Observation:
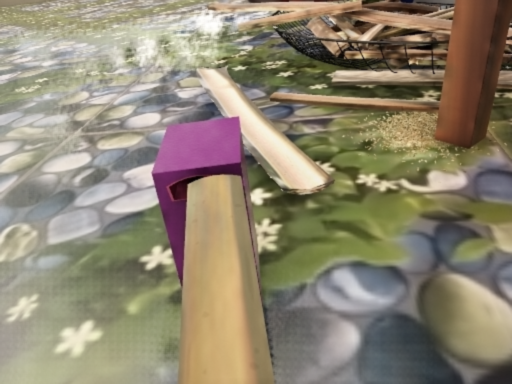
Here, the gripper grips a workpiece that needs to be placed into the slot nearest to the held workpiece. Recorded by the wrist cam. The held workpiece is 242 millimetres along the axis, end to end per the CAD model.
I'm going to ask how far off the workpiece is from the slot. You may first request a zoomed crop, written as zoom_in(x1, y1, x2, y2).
zoom_in(70, 120, 270, 320)
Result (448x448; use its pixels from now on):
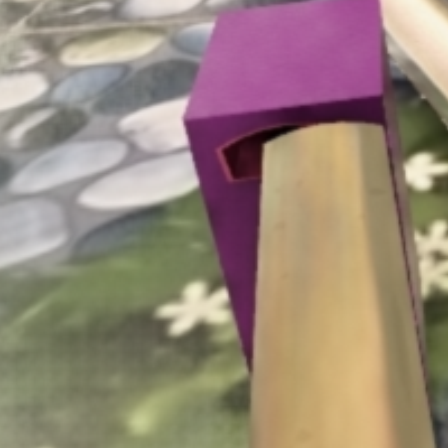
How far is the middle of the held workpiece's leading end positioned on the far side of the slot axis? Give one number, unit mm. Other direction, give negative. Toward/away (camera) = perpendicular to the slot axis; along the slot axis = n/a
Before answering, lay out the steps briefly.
Leading end at (324, 140), slot at (289, 149)
Gap along the axis ≈ 5.3 mm
Pushed straight in, it lands at (325, 127)
Its miss has a component of 25.7 px nearer to the camera
Scale that way ≈ 4.69 px/mm
Offset = 25.7 / 4.69 = 5.5 mm
So: -5.5
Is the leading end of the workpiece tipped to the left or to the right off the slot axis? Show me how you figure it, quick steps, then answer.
Leading end at (324, 140)
50 mm back along its center line: (333, 307)
If it were straight, that would be at (312, 305)
The difference has a component of 21.6 px to the right
At about 7.09 px/mm, that's 21.6 / 7.09 = 3.0 mm
Its rear end leans asin(3.0 / 50) = 3° that way, so its leading end points to the left
So: left
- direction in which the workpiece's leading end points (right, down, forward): [-0.10, -0.49, 0.86]
